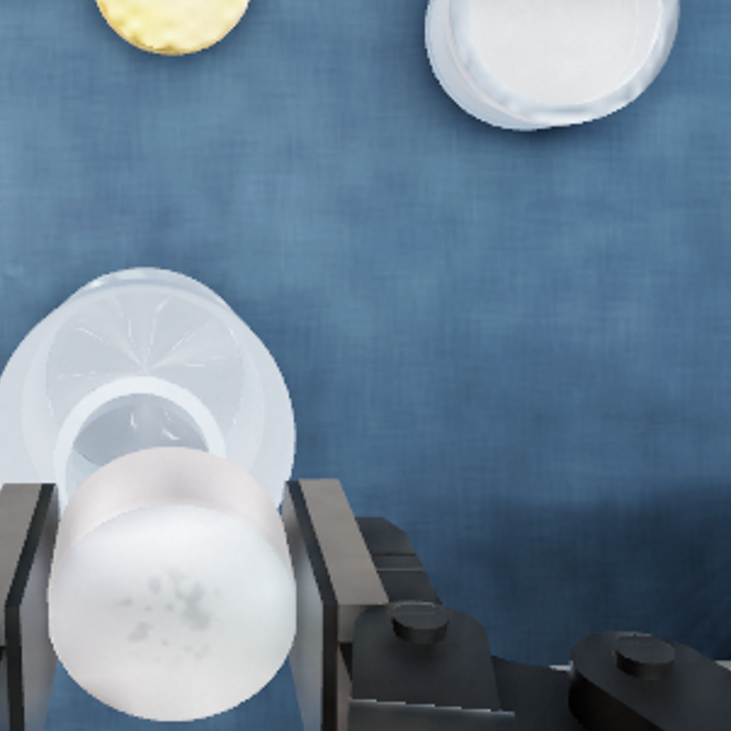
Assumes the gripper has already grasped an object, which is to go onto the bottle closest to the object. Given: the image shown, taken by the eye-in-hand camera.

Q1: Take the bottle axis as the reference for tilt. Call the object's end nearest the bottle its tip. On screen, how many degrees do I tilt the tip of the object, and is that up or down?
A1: 15°, down
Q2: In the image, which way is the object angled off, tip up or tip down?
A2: Tip up
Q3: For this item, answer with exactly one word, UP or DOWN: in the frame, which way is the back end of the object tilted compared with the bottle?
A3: DOWN
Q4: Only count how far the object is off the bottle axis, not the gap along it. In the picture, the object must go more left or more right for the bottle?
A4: More left
